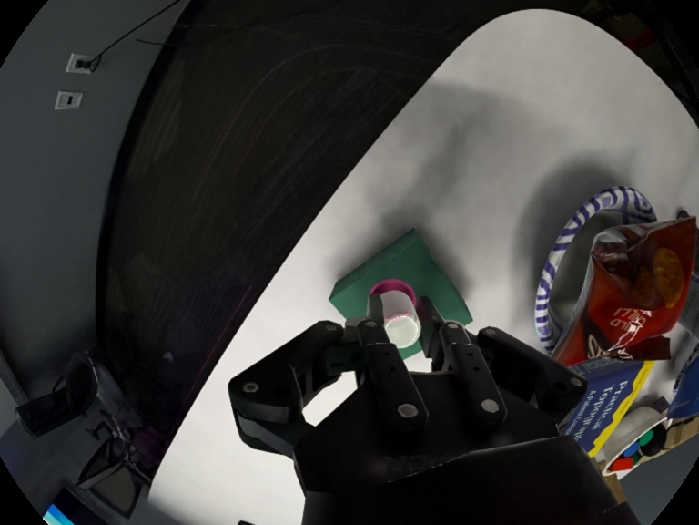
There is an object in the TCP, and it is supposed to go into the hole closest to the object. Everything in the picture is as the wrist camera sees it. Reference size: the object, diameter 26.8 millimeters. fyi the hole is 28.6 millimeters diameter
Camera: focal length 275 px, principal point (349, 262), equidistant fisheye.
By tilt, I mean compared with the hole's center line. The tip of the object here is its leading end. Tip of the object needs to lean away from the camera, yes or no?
No
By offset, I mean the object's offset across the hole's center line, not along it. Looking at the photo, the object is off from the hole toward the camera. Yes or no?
No
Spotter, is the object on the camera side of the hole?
No
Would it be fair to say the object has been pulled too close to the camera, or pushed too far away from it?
pushed
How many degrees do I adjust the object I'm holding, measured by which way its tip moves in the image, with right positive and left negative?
8°
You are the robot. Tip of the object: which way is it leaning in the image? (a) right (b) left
b
